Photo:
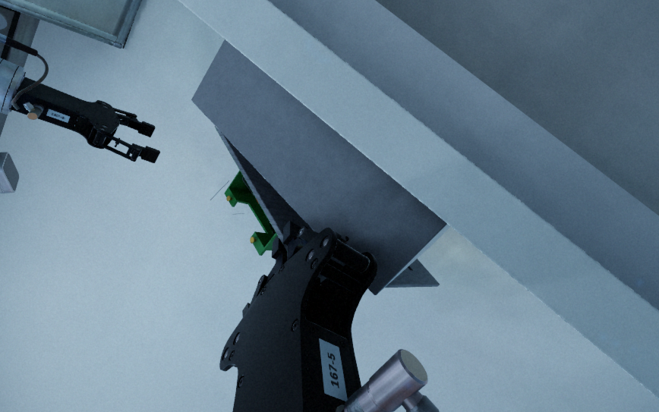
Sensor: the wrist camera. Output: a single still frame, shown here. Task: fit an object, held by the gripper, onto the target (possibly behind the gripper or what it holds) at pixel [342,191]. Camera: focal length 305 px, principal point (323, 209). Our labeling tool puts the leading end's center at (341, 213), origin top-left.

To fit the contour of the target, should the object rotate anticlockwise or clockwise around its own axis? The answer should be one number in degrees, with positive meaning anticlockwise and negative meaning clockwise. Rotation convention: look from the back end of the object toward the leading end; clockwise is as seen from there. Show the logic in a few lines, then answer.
Across its leading end, its midline runs from (300, 161) to (397, 284)
Matched to the target, that would run from (286, 156) to (407, 281)
So it's rolled about 17° anticlockwise
So: -17
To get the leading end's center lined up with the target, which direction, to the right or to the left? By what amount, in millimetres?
13.4 mm left
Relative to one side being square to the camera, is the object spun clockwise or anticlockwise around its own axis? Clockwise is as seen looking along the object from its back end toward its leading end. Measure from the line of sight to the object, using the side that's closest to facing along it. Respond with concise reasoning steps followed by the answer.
Across its leading end, its midline runs from (300, 161) to (397, 284)
Square to the camera, that would run from (275, 155) to (409, 273)
So it's rolled about 33° anticlockwise
So: Anticlockwise
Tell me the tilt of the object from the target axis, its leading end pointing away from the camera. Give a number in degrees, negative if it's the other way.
0
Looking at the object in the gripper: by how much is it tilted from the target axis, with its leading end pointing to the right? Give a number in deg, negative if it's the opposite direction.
1
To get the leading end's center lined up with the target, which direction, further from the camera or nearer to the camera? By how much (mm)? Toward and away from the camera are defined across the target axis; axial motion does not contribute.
Unclear from this view: somewhere between 5.0 mm nearer and 14.0 mm further. I'd look again from closer, or from another side.
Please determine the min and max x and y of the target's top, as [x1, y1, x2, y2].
[189, 99, 432, 297]
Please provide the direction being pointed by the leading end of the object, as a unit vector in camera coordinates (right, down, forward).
[0.61, -0.72, -0.31]
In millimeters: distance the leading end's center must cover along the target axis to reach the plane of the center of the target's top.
16.0 mm
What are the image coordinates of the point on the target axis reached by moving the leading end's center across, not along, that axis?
(332, 203)
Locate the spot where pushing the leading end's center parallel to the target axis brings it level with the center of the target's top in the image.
(351, 201)
